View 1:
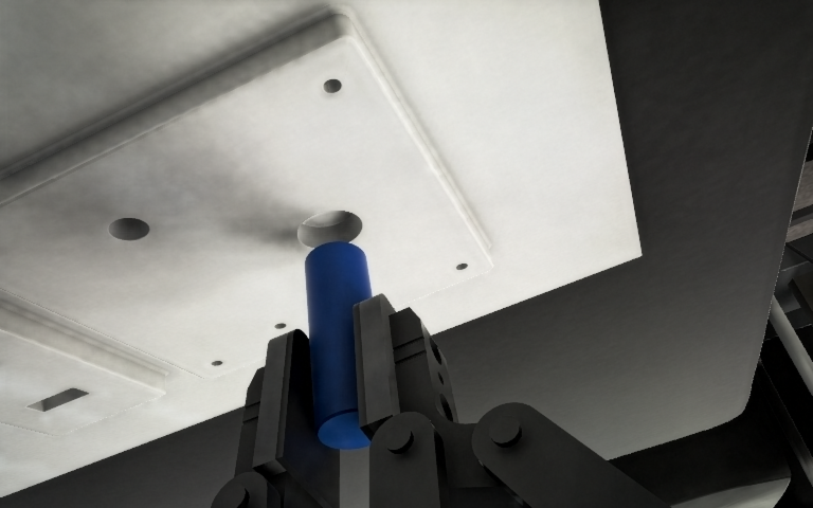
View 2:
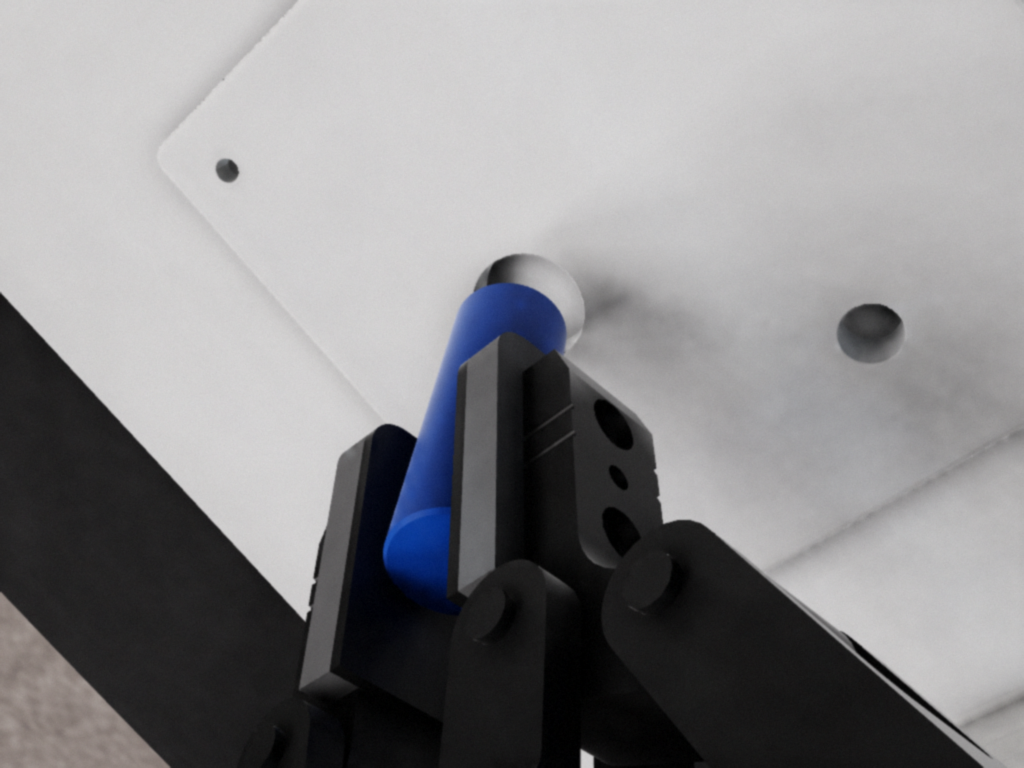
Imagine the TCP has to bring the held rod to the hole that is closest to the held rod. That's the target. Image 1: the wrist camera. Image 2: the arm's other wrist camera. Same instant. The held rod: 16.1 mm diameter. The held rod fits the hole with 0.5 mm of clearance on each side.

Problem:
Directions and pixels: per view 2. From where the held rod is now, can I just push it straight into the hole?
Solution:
No. Swing the held rod's back end 7.9° to the left and 10.0° toward the top of the picture, pivoting on its leading end. Then push it straight in.
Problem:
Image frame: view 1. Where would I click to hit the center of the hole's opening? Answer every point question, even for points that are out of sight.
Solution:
(330, 230)
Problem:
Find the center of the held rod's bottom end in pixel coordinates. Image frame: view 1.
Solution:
(335, 262)
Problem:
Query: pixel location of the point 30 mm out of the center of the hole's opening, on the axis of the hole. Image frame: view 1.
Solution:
(350, 330)
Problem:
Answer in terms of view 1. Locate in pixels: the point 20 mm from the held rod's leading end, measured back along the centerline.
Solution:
(342, 322)
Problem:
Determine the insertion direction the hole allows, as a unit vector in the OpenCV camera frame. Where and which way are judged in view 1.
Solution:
[-0.22, -0.83, 0.51]
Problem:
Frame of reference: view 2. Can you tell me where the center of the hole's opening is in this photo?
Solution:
(527, 309)
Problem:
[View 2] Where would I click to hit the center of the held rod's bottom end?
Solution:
(510, 330)
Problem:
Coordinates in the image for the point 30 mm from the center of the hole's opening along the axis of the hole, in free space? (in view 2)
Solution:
(468, 390)
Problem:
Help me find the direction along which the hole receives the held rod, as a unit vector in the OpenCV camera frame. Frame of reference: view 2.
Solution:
[0.26, -0.40, 0.88]
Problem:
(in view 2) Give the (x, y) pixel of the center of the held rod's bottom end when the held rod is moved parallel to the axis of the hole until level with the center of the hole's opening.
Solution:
(528, 306)
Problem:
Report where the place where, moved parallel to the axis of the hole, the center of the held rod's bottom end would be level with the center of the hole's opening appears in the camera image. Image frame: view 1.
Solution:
(329, 231)
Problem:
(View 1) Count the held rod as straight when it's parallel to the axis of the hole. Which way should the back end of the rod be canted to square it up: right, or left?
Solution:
It should be canted right.
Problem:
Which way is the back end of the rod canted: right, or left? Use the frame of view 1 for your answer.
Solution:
It's canted left.
